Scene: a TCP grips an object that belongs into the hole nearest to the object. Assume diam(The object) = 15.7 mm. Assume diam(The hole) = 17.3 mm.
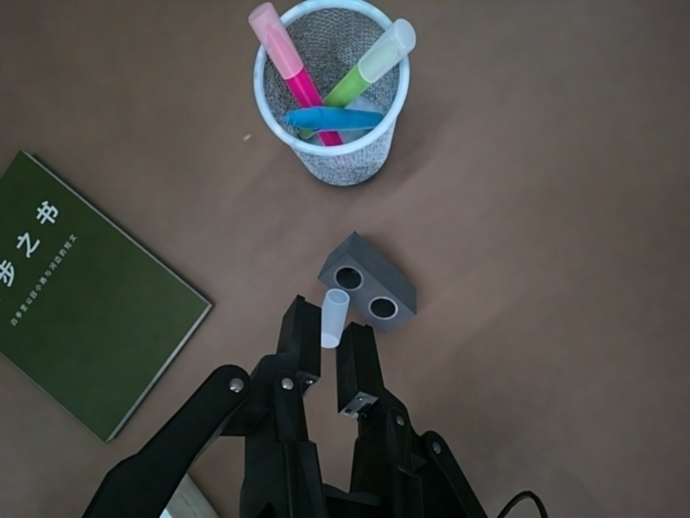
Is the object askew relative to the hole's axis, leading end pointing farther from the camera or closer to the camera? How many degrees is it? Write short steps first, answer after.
Leading end at x=337, y=297
30 mm back along its center line: x=326, y=337
If it were straight, that would be at x=325, y=330
The difference has a component of 6.4 px farther from the camera
At about 1.24 px/mm, that's 6.4 / 1.24 = 5.2 mm
Its tail end leans asin(5.2 / 30) = 10° that way, so its leading end points closer to the camera
Answer: 10° closer
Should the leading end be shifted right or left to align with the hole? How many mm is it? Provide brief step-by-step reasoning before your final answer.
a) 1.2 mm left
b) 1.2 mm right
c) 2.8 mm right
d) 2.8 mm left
Leading end at x=337, y=297, hole at x=348, y=278
Gap along the axis ≈ 13.7 mm
Pushed straight in, it lands at x=342, y=284
Its miss has a component of 4.1 px left
Scale that way ≈ 1.49 px/mm
Offset = 4.1 / 1.49 = 2.8 mm
Answer: c
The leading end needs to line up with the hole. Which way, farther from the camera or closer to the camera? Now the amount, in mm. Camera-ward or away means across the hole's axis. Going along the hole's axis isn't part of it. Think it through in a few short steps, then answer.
Leading end at x=337, y=297, hole at x=348, y=278
Gap along the axis ≈ 13.7 mm
Pushed straight in, it lands at x=342, y=284
Its miss has a component of 7.8 px farther from the camera
Scale that way ≈ 1.19 px/mm
Offset = 7.8 / 1.19 = 6.6 mm
Answer: 6.6 mm closer
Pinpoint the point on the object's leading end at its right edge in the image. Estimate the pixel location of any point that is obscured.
x=349, y=300
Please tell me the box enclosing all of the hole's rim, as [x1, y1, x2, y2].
[335, 267, 361, 289]
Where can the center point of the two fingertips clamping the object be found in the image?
x=328, y=324
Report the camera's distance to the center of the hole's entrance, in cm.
19.5 cm
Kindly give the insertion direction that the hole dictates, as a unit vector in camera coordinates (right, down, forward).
[0.20, -0.51, 0.84]
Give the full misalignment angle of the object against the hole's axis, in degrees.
10
